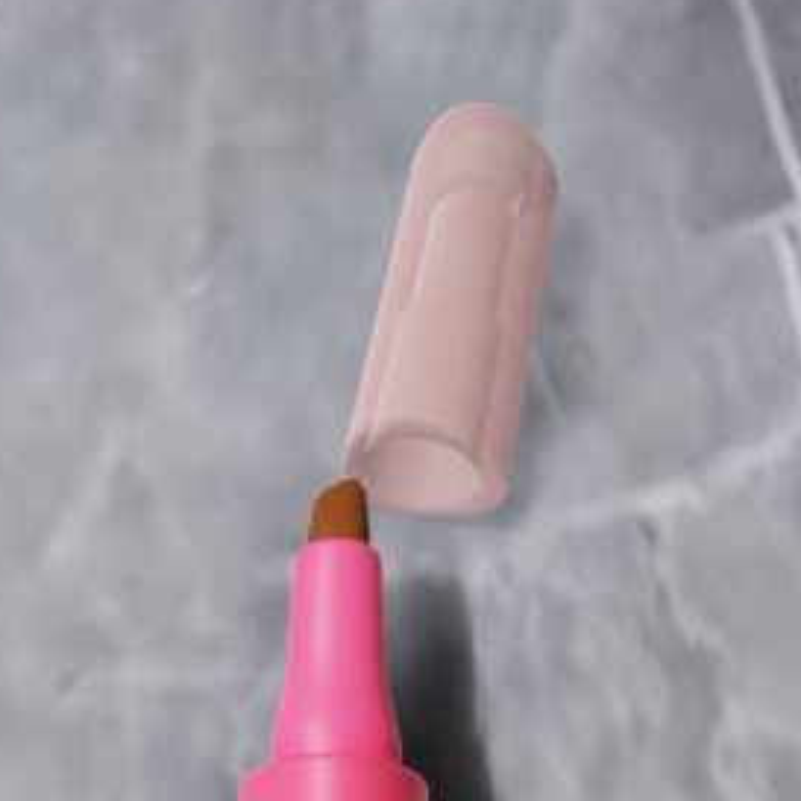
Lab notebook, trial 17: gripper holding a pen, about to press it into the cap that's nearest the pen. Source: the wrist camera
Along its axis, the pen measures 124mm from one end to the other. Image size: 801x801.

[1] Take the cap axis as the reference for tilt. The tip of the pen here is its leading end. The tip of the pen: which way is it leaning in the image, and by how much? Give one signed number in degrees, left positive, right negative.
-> 11°
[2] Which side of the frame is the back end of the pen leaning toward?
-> Right
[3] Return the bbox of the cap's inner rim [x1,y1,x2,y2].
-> [363, 439, 477, 507]
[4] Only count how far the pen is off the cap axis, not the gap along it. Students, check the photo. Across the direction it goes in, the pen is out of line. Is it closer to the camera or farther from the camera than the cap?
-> Closer
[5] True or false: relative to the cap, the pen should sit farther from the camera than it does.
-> True
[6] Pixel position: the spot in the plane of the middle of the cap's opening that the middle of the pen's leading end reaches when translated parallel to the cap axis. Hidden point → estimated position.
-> (361, 400)
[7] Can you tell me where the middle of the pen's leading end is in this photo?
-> (344, 477)
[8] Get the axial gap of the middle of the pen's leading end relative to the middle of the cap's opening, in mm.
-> 8 mm
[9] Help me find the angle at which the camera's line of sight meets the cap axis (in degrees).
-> 57°
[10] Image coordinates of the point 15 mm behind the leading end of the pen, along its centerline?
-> (342, 645)
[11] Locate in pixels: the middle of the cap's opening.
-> (419, 474)
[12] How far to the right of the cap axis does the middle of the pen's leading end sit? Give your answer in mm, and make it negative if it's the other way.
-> -6
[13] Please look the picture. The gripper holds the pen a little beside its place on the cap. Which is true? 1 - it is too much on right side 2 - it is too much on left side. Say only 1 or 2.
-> 2
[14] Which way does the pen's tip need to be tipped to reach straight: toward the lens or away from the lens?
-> Away from the lens, by 4°.
